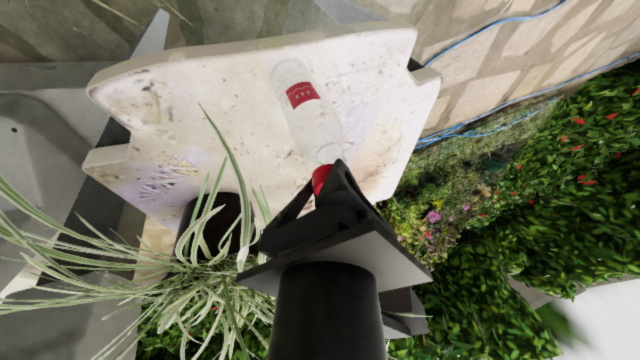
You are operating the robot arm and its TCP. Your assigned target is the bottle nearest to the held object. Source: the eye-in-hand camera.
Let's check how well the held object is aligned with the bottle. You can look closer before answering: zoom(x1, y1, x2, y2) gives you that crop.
zoom(260, 90, 360, 190)
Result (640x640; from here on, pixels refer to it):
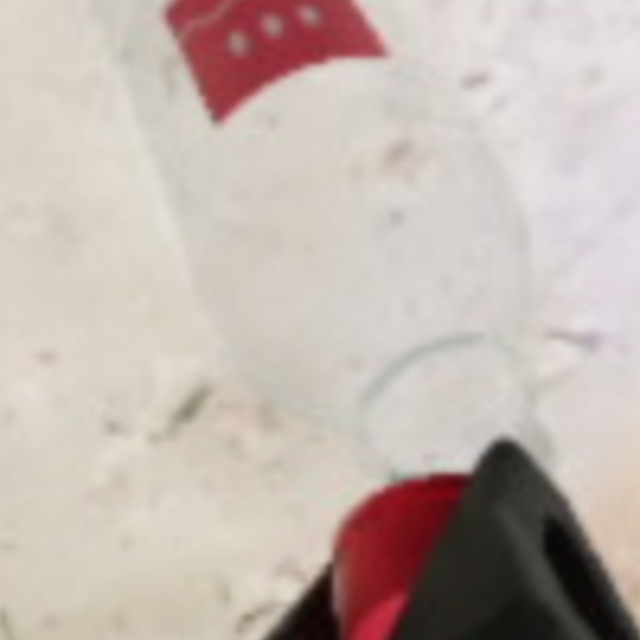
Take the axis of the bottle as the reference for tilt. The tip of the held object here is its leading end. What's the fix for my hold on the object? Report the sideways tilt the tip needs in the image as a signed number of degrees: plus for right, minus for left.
-12.3°
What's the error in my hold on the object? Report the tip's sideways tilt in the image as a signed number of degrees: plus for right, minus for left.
12.3°
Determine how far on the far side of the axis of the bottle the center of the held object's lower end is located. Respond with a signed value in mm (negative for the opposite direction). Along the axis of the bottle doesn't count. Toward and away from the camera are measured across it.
-5
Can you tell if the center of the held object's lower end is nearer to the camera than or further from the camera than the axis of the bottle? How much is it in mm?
5 mm nearer
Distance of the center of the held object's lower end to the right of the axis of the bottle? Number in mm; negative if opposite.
-11
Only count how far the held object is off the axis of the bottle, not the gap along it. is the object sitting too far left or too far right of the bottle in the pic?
too far left
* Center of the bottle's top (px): [483, 484]
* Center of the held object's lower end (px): [435, 543]
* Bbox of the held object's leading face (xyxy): [329, 472, 541, 605]
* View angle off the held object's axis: 52.4°
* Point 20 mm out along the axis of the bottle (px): [533, 579]
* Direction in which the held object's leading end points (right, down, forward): [-0.11, -0.80, 0.60]
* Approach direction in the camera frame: [-0.33, -0.75, 0.58]
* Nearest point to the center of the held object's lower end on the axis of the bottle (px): [507, 530]
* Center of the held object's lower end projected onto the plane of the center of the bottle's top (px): [412, 496]
